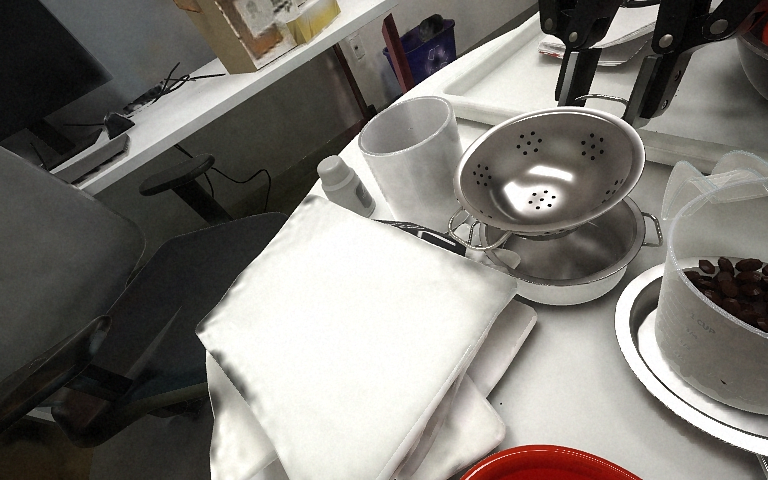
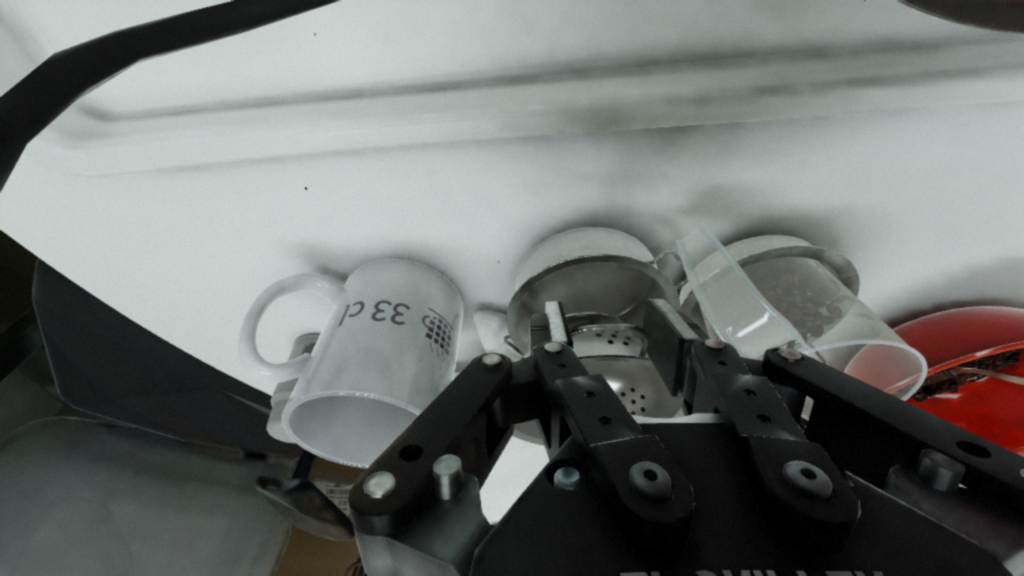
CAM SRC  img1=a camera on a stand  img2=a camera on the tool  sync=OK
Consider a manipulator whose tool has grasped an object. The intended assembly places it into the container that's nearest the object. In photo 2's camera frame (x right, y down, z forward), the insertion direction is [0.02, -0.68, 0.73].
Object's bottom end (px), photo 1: [542, 206]
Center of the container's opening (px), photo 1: [553, 224]
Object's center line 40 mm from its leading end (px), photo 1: [536, 163]
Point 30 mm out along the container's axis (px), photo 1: [553, 192]
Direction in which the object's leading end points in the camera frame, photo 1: [0.43, 0.56, 0.71]
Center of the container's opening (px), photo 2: [591, 322]
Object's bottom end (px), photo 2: [581, 343]
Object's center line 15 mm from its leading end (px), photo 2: [584, 366]
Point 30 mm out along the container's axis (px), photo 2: [598, 363]
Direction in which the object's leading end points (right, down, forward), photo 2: [0.00, -0.75, 0.66]
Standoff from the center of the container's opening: 14.6 mm
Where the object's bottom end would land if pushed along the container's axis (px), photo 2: [579, 323]
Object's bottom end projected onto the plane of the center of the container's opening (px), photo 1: [543, 221]
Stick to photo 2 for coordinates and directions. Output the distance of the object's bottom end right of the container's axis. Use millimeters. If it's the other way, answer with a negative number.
-7.2
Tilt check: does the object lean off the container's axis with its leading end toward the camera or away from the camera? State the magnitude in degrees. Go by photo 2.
Toward, 6°
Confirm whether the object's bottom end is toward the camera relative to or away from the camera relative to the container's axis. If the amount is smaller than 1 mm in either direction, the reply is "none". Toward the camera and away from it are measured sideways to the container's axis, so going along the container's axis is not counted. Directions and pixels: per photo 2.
none
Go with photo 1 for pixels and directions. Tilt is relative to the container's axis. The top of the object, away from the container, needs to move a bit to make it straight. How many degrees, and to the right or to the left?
3° to the right
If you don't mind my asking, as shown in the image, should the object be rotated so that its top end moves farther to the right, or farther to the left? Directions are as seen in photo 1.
Its top end should move 3° farther to the right.
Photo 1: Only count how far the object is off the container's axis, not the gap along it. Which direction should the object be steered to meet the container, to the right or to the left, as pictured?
It should be steered to the right.
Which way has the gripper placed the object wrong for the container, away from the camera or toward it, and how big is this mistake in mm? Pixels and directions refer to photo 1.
Away from the camera, 3.3 mm.
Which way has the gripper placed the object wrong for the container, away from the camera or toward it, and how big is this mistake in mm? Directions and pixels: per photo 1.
Away from the camera, 3.3 mm.
